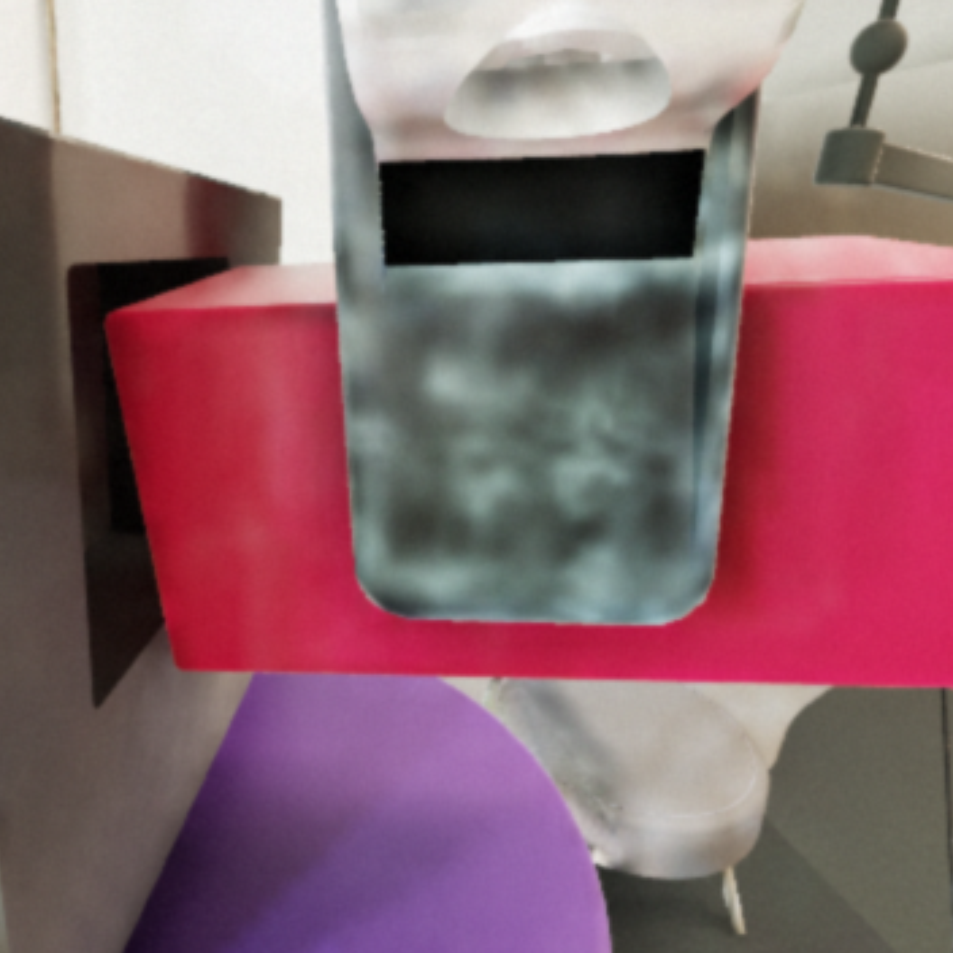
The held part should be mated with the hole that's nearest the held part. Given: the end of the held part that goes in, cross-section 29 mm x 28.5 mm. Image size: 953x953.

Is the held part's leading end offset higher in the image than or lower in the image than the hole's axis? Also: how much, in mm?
Higher, 1 mm
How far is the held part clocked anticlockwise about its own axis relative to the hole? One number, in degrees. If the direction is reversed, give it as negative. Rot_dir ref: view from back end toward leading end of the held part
4.4
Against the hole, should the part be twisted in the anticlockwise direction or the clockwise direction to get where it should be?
clockwise
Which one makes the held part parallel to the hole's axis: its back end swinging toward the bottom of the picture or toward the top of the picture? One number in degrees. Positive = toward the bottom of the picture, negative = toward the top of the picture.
6.6
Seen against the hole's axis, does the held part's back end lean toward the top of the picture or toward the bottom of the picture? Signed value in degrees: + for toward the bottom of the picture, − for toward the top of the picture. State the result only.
-6.6
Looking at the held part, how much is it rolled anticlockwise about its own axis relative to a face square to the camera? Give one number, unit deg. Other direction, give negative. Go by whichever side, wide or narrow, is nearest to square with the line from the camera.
19.3
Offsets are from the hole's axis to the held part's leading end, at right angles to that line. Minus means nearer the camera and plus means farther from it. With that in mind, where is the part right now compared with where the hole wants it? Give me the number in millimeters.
+2 mm
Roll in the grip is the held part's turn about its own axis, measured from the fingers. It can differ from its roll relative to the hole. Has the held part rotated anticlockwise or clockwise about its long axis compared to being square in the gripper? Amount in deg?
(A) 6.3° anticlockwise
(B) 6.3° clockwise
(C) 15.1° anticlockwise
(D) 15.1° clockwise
A
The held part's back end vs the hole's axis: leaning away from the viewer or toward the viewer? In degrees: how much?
Toward, 3.6°
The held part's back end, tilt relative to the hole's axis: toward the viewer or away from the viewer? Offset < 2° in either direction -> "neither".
Toward
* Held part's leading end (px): x=207, y=445
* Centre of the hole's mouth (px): x=172, y=448
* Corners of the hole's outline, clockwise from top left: x=65, y=263, x=229, y=256, x=226, y=542, x=93, y=714
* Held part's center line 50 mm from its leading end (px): x=793, y=436
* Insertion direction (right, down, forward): [-0.99, -0.11, 0.06]
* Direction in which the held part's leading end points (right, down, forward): [-0.99, 0.01, 0.13]
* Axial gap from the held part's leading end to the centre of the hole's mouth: 2 mm
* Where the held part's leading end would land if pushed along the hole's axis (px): x=180, y=443
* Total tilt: 7.5°
